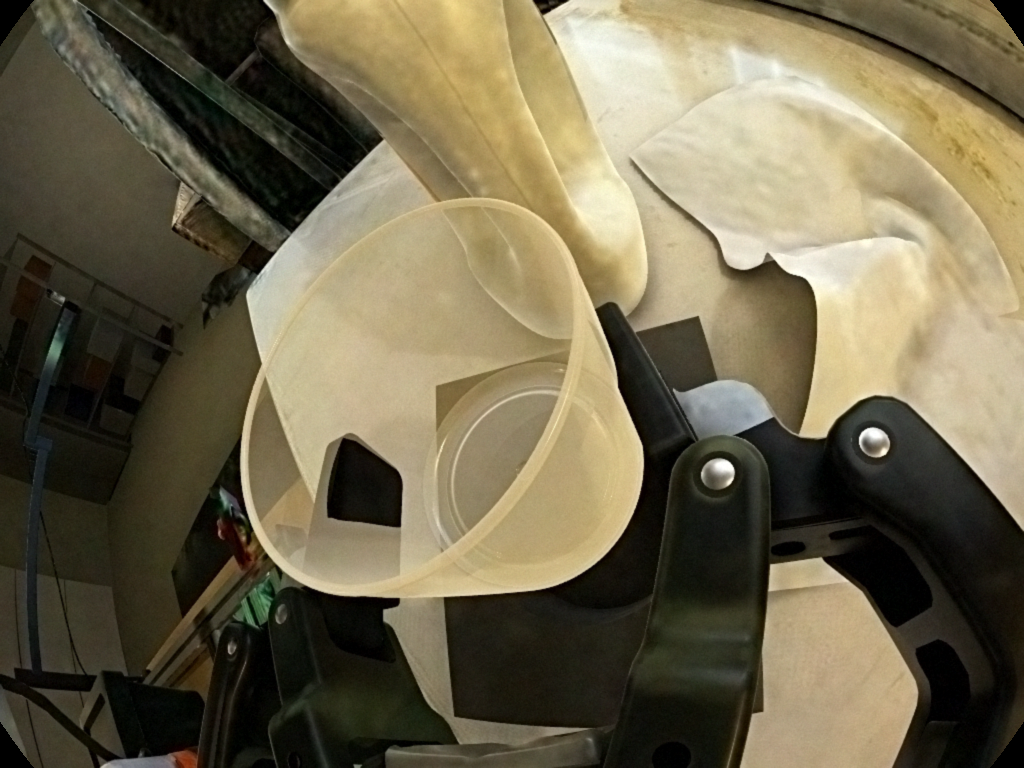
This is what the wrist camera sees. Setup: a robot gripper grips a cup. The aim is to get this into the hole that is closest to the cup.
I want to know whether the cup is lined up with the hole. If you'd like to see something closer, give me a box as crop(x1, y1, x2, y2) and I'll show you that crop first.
crop(210, 110, 770, 670)
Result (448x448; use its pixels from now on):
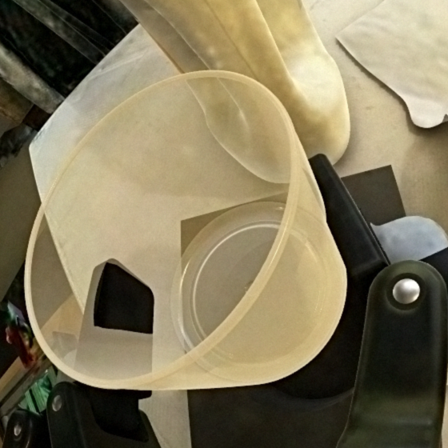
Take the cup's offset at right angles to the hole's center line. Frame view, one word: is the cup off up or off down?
up
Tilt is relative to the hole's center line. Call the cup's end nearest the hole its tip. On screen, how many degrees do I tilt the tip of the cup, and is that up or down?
6°, up
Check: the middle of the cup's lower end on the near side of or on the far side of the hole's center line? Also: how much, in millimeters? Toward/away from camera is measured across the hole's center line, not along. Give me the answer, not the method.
Far side, 11 mm
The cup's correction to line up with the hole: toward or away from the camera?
Toward
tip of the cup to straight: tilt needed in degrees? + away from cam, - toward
+3°
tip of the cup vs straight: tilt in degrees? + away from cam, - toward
-3°
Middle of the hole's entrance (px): (293, 322)
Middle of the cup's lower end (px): (254, 289)
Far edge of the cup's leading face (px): (186, 269)
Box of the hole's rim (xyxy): [212, 233, 386, 412]
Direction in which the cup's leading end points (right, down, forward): [0.43, 0.43, 0.79]
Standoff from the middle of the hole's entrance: 17 mm
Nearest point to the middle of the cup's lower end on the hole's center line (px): (278, 319)
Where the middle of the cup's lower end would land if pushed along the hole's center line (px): (272, 296)
